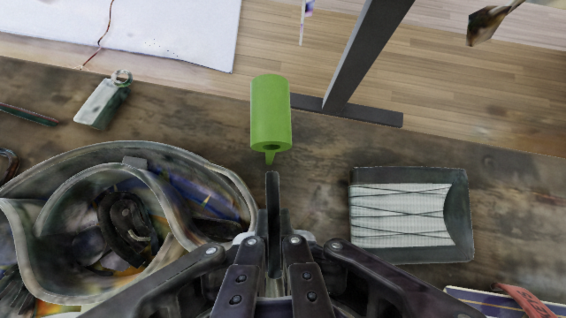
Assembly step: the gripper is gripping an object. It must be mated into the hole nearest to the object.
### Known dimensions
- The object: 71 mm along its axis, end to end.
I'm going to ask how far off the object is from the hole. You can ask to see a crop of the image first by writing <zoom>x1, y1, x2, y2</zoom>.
<zoom>200, 130, 310, 240</zoom>
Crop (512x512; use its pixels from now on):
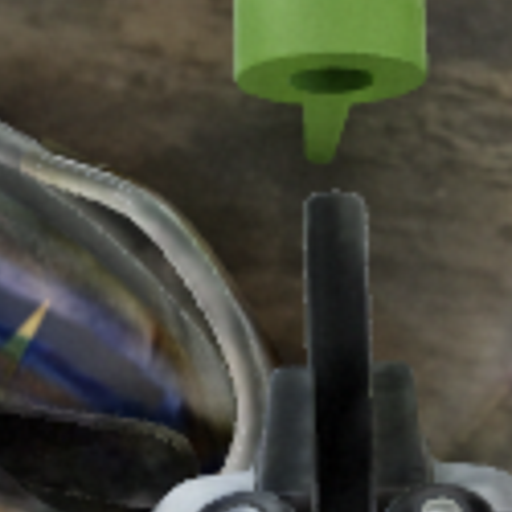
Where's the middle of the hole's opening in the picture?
[331, 80]
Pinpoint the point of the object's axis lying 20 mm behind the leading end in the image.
[338, 321]
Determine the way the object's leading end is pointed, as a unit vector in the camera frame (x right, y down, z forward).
[-0.04, -0.97, 0.26]
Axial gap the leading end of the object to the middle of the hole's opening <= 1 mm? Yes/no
no
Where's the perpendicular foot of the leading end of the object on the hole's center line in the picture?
[334, 193]
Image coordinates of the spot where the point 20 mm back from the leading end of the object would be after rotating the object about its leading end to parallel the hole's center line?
[337, 321]
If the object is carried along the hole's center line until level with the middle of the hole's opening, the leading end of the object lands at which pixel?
[331, 85]
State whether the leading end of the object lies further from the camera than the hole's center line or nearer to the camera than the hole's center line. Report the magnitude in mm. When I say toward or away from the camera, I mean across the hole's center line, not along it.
Hard to tell from this view: somewhere between 2 mm nearer and 9 mm further. I'd look again from closer, or from another side.
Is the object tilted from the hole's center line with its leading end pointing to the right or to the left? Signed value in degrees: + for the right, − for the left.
0
